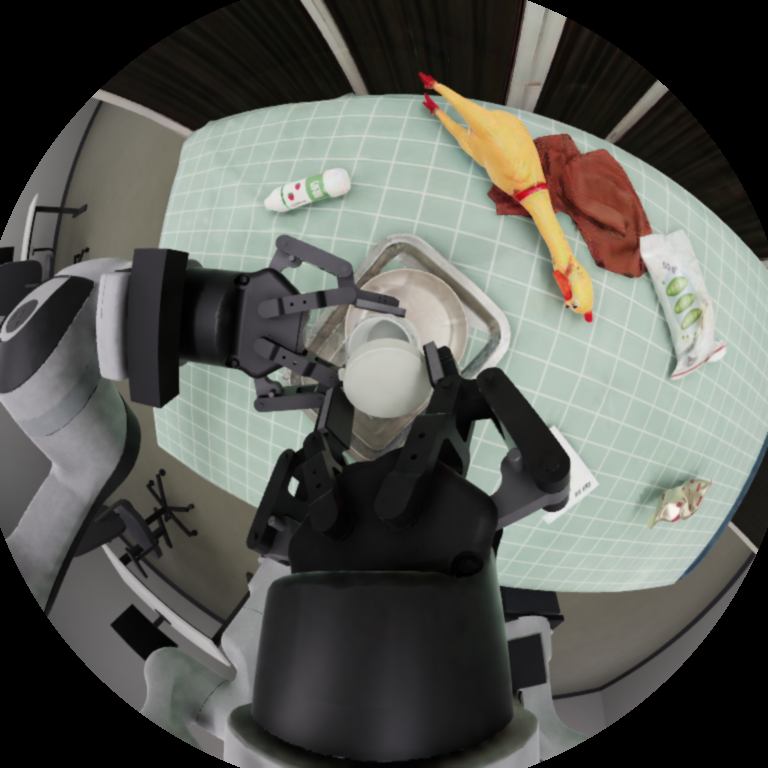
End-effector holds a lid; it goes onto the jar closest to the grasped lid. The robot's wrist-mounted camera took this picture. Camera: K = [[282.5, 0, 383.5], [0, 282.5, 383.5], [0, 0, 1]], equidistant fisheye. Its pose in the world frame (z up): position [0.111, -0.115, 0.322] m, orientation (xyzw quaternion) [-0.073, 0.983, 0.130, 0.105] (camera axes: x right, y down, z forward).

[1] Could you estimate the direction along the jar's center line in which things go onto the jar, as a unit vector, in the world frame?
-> [0.00, 0.00, -1.00]
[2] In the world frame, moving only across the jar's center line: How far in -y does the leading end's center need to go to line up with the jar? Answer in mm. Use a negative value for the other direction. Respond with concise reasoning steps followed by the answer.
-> Move right ≈ -6.3 mm, along [-0.99, -0.12, 0.00]
Move down in the image ≈ -13.5 mm, along [-0.12, 0.99, 0.00]
y: -6.3 × -0.12 + -13.5 × 0.99 = -12.6 mm
Final answer: 12.6
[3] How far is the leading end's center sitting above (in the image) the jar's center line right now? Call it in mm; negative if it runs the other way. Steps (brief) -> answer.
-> Leading end at (384, 375), jar at (379, 350)
Gap along the axis ≈ 13.9 mm
Pushed straight on, it lands at (388, 370)
Its miss has a component of 19.8 px down in the image
Scale that way ≈ 1.47 px/mm
Offset = 19.8 / 1.47 = 13.5 mm
Final answer: -13.5
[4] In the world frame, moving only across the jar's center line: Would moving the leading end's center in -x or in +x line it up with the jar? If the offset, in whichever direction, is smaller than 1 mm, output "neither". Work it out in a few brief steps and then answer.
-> Move right ≈ -6.3 mm, along [-0.99, -0.12, 0.00]
Move down in the image ≈ -13.5 mm, along [-0.12, 0.99, 0.00]
x: -6.3 × -0.99 + -13.5 × -0.12 = 7.9 mm
Final answer: +x
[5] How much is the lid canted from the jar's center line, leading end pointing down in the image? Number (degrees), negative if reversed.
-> -24
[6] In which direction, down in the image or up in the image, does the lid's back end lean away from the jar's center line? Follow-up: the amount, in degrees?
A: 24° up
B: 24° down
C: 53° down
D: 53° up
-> B
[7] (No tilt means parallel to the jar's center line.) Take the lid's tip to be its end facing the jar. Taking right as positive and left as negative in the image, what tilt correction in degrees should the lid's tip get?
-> 12°
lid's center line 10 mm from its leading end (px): (384, 385)
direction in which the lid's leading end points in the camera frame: [0.00, -0.61, 0.79]
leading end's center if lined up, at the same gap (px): (374, 353)
